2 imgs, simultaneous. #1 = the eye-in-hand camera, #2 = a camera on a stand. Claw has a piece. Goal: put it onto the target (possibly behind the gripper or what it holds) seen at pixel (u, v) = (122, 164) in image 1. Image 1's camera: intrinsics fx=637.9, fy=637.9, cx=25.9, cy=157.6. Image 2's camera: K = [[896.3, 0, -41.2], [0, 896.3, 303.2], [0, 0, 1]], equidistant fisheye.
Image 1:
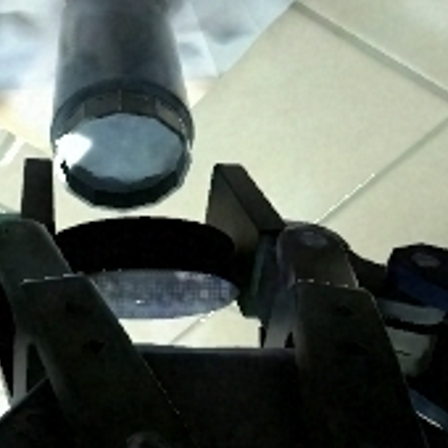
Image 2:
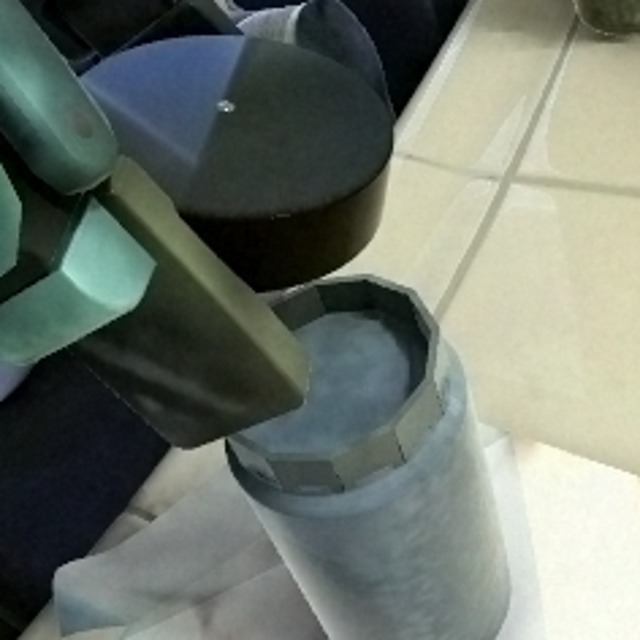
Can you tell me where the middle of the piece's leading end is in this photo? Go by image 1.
(137, 249)
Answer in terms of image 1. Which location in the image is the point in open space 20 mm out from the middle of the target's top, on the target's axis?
(125, 213)
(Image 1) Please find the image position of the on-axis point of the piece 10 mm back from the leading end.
(139, 290)
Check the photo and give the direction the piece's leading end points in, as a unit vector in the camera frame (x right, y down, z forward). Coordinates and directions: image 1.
[0.03, -0.90, 0.44]
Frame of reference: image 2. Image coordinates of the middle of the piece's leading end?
(223, 185)
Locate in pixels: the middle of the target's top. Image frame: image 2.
(322, 360)
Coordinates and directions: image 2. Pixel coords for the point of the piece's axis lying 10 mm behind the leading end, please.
(224, 123)
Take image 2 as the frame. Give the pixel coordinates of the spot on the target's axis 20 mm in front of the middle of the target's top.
(280, 269)
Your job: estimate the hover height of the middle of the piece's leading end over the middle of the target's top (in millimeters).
35.0 mm
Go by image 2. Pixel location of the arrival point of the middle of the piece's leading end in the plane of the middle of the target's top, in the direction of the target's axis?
(305, 354)
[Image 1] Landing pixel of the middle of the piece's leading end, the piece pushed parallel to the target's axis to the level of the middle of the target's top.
(130, 156)
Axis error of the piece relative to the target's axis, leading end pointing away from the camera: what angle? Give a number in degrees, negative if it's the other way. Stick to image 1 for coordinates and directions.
-24
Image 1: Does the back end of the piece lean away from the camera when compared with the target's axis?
yes
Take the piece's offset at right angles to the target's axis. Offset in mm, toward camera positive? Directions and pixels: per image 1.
2.6 mm
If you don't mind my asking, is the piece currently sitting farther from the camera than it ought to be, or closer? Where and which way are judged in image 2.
farther
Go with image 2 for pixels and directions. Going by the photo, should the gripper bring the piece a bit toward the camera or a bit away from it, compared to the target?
A bit toward the camera, 2.8 mm.
